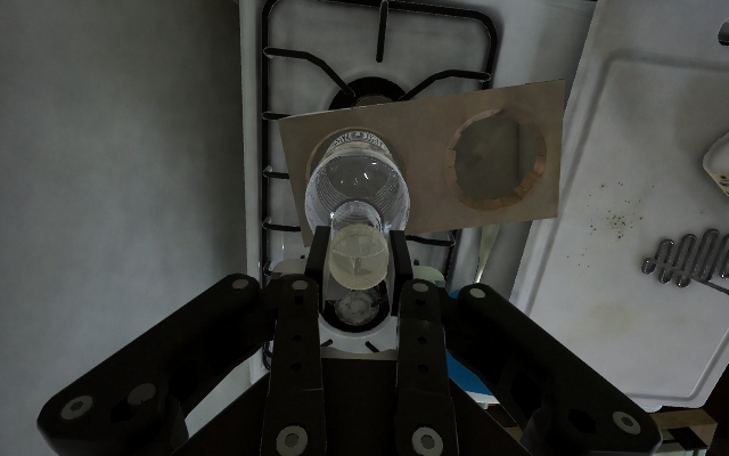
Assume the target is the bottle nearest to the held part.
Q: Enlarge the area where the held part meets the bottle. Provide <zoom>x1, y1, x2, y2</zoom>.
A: <zoom>300, 180, 440, 320</zoom>
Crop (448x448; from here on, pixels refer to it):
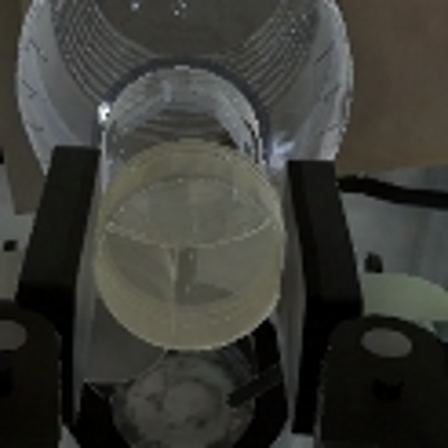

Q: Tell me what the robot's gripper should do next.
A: Shift the held part 1.6 mm left and 7.7 mm closer to the camera. Then push it straight on.

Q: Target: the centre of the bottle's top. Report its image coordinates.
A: (180,168)

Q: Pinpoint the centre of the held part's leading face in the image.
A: (190,228)

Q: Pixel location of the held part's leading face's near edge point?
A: (192,138)

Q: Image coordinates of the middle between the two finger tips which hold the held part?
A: (191,205)

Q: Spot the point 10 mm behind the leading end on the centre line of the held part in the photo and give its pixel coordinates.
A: (190,257)

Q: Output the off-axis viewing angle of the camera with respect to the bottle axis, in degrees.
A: 21

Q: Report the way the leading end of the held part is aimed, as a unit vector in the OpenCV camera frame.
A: [-0.02, -0.32, 0.95]

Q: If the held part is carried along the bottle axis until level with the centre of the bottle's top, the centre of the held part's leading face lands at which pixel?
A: (190,217)
